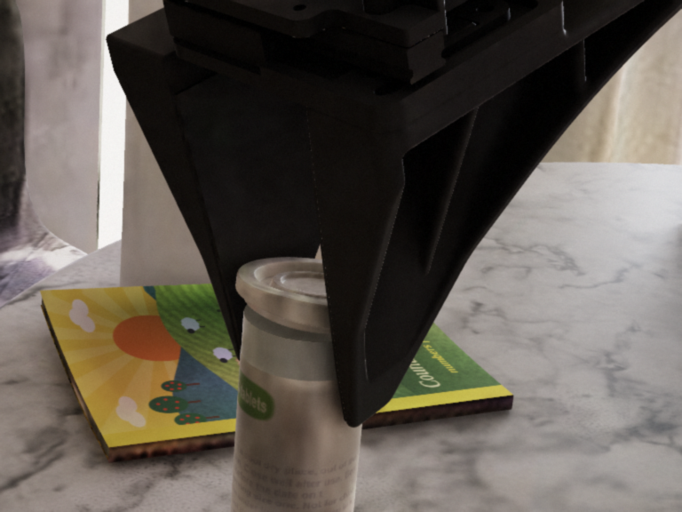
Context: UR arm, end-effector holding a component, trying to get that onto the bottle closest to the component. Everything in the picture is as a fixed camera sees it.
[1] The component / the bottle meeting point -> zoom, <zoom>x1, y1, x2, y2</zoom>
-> <zoom>200, 220, 460, 480</zoom>
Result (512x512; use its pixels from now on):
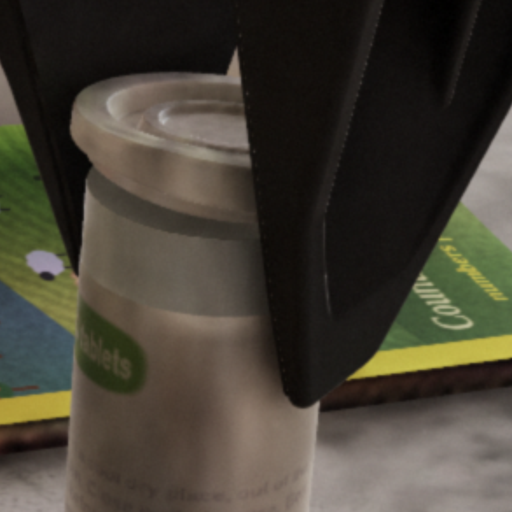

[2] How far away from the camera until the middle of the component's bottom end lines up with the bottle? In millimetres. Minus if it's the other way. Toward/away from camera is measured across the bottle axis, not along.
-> -2

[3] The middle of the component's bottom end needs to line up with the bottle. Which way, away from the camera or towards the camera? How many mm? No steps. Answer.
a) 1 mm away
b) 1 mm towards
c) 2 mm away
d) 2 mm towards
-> d

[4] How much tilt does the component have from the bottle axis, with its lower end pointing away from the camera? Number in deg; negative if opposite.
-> -1

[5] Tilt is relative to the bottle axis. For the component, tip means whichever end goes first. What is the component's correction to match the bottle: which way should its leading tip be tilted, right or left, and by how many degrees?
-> Right, 3 degrees

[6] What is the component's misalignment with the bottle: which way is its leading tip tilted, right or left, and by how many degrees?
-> Left, 3 degrees

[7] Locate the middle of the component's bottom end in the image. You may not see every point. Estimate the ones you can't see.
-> (223,171)

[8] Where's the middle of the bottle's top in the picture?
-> (212,186)

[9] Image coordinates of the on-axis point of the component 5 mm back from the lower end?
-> (229,130)

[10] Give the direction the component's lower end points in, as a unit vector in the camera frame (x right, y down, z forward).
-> [-0.14, 0.93, 0.33]

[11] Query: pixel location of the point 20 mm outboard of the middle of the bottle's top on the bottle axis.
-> (227,15)

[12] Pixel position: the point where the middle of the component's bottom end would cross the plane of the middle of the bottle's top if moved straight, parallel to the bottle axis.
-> (223,180)

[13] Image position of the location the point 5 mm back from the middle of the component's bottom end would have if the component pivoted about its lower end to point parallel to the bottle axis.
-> (227,130)

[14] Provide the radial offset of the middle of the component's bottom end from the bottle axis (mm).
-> 2 mm
